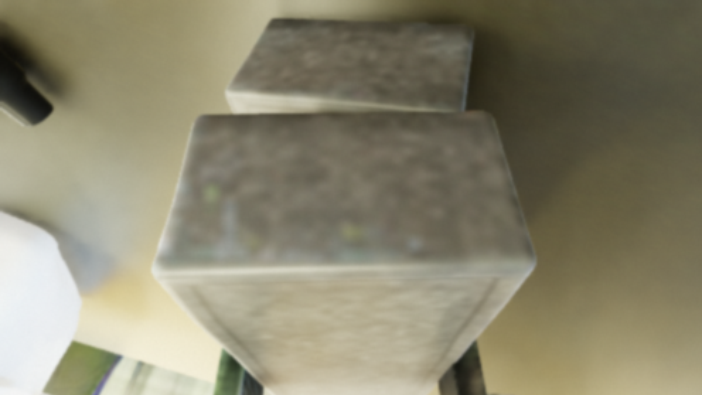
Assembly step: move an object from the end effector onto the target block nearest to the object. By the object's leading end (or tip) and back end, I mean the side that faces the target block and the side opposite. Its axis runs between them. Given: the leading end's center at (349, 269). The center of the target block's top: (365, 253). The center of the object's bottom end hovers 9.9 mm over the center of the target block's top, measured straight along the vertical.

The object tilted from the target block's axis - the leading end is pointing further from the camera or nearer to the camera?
Further

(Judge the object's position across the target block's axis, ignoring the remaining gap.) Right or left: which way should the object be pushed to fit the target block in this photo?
It should be pushed to the right.

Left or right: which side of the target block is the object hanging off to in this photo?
left

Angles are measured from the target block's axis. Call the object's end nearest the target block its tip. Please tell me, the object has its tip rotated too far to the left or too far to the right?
Too far to the left.

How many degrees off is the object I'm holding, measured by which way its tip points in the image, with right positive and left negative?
-15°

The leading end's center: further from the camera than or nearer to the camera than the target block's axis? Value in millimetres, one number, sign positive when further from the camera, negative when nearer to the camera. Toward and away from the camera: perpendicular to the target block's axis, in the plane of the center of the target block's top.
-6.7

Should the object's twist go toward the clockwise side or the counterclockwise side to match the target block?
counterclockwise

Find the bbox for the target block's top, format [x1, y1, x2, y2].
[217, 88, 467, 331]

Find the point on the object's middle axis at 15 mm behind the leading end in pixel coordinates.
(350, 320)

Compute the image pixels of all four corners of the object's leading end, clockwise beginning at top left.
(193, 108), (493, 105), (409, 331), (292, 335)

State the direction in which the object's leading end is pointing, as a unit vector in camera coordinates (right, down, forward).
[-0.03, -0.83, 0.56]

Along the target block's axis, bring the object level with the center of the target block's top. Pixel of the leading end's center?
(357, 241)

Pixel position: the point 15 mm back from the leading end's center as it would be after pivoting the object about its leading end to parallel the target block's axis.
(335, 318)

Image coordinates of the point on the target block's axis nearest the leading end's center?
(357, 281)
